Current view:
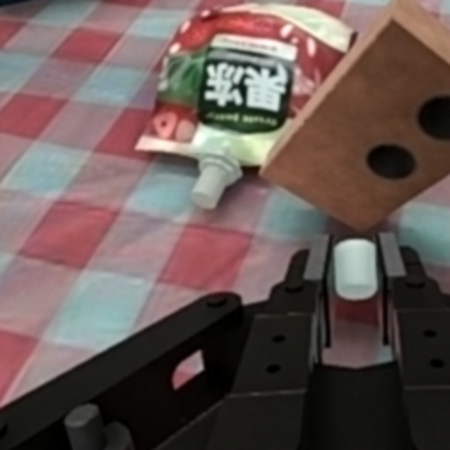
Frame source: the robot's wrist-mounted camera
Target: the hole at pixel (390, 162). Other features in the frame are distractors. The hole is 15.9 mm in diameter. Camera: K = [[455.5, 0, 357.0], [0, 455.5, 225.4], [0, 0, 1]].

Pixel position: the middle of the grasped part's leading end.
(355, 249)

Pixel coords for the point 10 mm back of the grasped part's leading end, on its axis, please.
(356, 275)

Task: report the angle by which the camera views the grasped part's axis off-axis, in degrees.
62°

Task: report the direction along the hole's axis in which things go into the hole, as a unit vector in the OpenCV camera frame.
[0.20, -0.81, 0.56]

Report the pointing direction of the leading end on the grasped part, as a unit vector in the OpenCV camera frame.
[-0.02, -0.86, 0.52]

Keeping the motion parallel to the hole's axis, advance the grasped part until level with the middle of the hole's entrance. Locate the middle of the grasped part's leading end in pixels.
(367, 201)

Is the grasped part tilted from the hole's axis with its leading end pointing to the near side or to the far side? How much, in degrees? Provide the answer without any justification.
Near side, 2°

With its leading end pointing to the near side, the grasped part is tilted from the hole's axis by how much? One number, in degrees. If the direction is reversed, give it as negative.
2

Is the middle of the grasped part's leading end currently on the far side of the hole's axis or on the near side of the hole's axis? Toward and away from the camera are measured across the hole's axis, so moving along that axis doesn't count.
Far side

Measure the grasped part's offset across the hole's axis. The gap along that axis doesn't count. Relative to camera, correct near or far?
Near

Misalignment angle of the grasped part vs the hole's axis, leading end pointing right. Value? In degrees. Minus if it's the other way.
-13

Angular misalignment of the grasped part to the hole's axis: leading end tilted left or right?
Left

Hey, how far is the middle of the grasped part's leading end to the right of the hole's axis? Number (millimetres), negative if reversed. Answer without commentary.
-5.0

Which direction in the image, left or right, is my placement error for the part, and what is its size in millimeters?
Left, 5.0 mm
